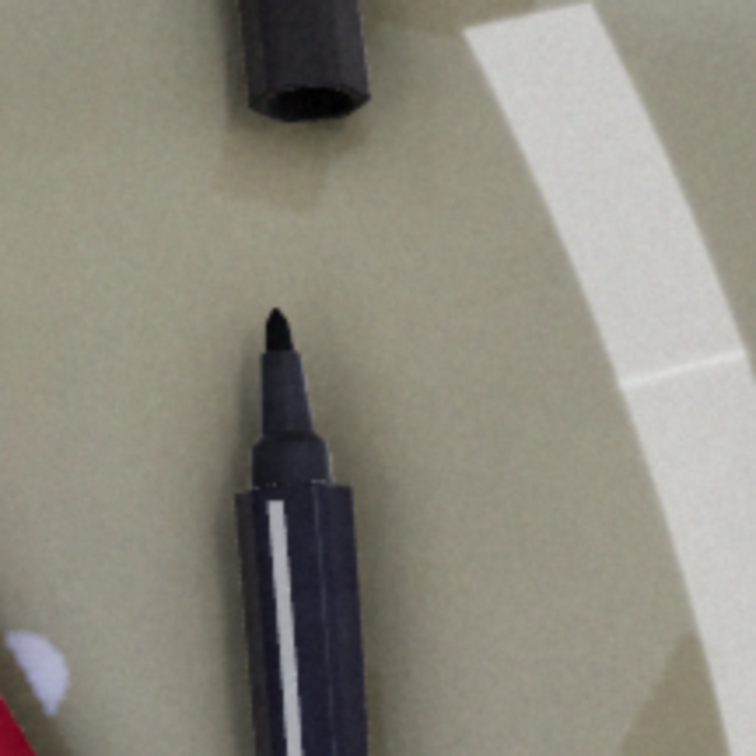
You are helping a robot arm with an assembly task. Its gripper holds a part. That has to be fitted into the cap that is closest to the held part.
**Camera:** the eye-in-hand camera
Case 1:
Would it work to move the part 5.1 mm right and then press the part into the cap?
Yes. It's already straight, so go ahead.

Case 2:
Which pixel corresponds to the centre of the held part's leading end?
[275, 307]

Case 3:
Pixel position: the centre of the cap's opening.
[310, 103]

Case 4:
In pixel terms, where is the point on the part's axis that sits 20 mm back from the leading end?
[294, 513]

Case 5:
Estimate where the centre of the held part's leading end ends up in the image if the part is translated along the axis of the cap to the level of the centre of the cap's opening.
[256, 105]
